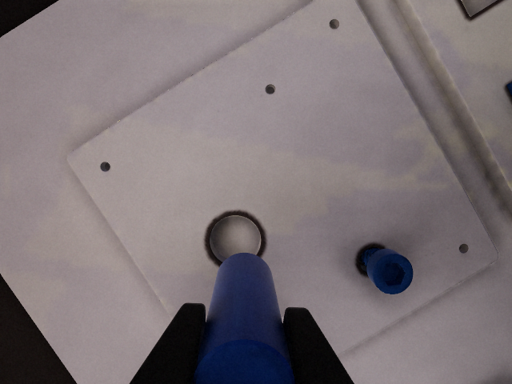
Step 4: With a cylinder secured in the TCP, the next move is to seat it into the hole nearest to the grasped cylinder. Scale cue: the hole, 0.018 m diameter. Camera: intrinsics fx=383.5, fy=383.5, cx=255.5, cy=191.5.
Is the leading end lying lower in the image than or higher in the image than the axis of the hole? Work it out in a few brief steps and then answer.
Leading end at (244, 280), hole at (235, 241)
Gap along the axis ≈ 28.2 mm
Pushed straight in, it lands at (244, 254)
Its miss has a component of 13.6 px down in the image
Scale that way ≈ 2.81 px/mm
Offset = 13.6 / 2.81 = 4.8 mm
=> lower
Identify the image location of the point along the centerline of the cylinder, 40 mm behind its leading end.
(245, 358)
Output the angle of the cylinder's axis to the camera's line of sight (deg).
19°
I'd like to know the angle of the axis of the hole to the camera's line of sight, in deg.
12°
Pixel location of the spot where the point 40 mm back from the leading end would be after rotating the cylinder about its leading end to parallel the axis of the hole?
(244, 353)
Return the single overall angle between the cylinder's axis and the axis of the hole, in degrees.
1°
